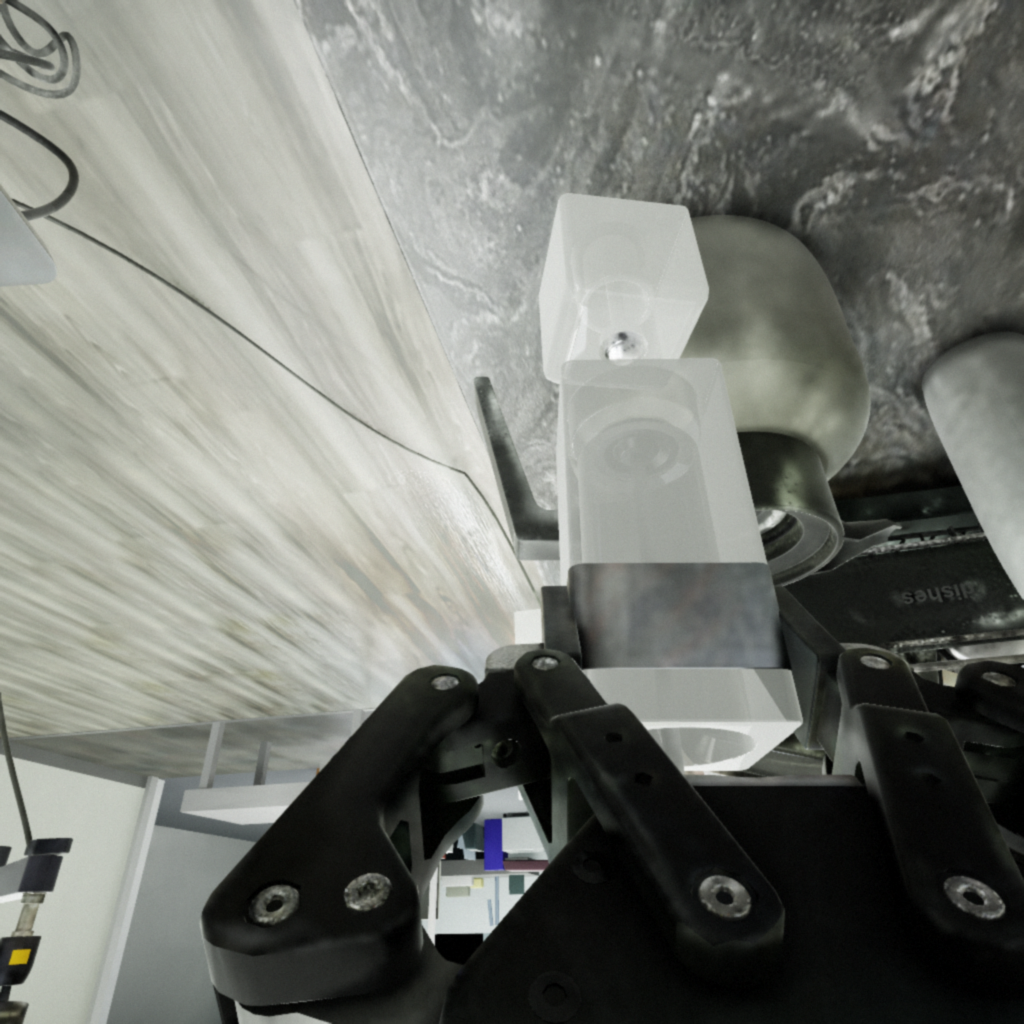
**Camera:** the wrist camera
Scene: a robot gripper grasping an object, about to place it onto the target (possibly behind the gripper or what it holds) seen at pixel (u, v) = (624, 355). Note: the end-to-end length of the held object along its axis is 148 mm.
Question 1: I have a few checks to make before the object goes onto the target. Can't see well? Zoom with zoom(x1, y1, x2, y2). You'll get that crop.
zoom(530, 300, 750, 520)
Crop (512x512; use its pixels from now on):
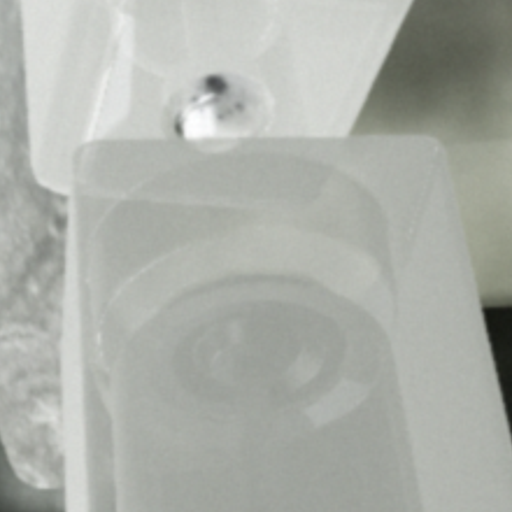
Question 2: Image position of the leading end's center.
(235, 259)
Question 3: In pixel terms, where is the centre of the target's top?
(219, 130)
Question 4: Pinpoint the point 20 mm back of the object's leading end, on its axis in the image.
(249, 375)
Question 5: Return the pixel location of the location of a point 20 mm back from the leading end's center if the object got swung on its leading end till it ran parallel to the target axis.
(253, 377)
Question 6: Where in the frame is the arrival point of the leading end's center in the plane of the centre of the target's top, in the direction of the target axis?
(218, 142)
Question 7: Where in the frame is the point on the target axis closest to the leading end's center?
(236, 248)
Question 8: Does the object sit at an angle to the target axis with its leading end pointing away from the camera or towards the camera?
away
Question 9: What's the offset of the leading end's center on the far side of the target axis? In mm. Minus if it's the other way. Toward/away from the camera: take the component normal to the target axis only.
2
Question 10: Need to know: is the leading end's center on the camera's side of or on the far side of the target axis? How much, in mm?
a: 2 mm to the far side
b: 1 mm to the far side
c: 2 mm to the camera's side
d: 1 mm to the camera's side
a
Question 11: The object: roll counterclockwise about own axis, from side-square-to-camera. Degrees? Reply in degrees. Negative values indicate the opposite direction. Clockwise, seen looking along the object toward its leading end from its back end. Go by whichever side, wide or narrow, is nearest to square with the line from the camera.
-12
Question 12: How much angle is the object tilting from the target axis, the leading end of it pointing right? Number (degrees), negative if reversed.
1
